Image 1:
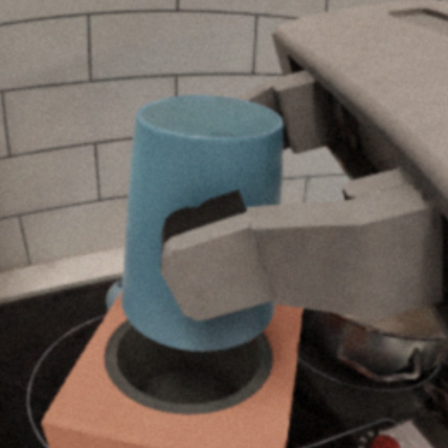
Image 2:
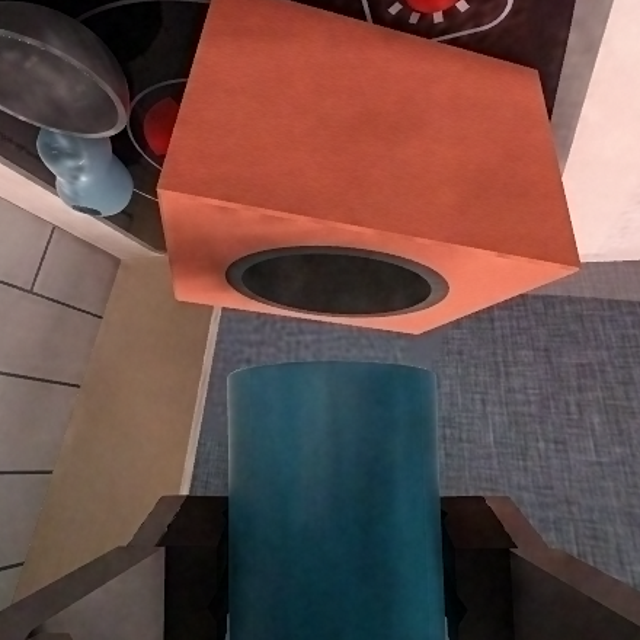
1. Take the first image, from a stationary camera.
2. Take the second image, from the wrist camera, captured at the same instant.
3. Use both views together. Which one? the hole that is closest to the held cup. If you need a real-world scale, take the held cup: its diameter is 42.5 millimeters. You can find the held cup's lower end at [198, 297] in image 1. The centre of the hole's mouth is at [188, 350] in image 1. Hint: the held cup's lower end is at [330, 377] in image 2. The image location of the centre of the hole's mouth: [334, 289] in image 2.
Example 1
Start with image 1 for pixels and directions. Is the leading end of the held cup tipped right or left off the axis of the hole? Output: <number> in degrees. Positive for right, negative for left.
-1
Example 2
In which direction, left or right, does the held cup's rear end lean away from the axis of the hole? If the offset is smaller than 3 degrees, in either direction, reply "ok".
ok
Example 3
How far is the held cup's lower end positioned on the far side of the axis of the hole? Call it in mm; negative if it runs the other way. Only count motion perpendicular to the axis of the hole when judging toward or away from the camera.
-0.1
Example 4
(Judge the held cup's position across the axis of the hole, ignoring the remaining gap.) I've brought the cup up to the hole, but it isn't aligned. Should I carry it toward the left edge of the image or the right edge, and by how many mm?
The left edge, 2.5 mm
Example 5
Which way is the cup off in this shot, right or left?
It's off to the right.
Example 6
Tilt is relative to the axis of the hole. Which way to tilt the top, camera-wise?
Away from the camera.
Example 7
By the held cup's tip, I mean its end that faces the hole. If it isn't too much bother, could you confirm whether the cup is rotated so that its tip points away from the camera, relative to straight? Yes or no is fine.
Yes
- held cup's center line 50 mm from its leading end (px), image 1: [209, 122]
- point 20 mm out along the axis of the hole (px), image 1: [189, 296]
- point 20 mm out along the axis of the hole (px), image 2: [329, 379]
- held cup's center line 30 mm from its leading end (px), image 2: [334, 559]
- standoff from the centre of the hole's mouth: 19.8 mm
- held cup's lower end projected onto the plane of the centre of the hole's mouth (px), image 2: [336, 286]
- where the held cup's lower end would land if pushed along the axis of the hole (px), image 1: [196, 351]
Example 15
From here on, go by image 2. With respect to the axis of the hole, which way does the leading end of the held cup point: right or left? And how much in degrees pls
left, 5 degrees
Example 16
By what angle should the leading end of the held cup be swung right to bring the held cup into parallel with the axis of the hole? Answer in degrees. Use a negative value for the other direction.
+5
